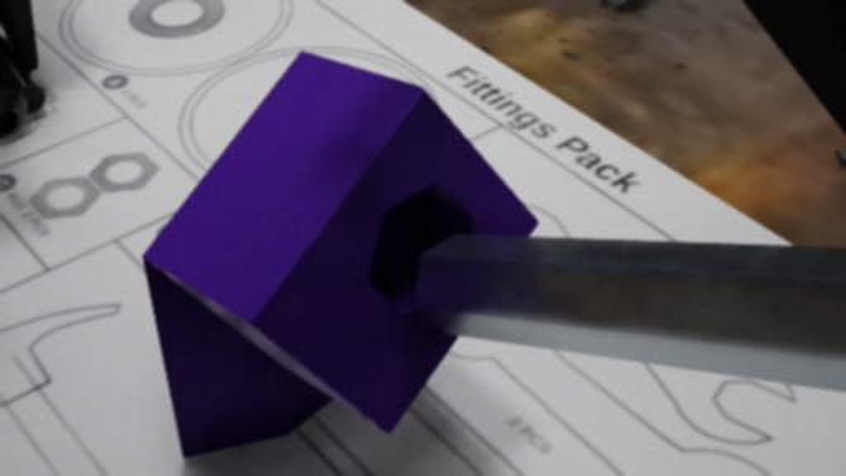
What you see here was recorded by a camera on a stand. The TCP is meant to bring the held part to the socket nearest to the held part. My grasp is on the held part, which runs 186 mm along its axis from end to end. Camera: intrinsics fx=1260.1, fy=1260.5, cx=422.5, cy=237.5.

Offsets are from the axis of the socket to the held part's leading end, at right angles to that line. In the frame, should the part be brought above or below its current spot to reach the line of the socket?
Above
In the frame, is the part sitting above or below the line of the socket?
Below
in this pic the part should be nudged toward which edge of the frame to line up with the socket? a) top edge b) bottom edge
a
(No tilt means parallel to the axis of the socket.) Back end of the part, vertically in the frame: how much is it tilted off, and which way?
12°, up
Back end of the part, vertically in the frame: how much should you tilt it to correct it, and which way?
12°, down
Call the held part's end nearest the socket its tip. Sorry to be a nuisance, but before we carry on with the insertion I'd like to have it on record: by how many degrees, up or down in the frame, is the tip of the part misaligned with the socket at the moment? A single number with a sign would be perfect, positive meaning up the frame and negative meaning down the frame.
-12°
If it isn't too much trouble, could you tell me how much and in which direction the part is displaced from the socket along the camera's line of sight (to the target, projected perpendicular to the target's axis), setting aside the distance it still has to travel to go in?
6.1 mm away from the camera
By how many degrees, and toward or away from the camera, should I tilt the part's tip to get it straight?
10 degrees, toward the camera.
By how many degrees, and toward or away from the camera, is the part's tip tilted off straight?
10 degrees, away from the camera.
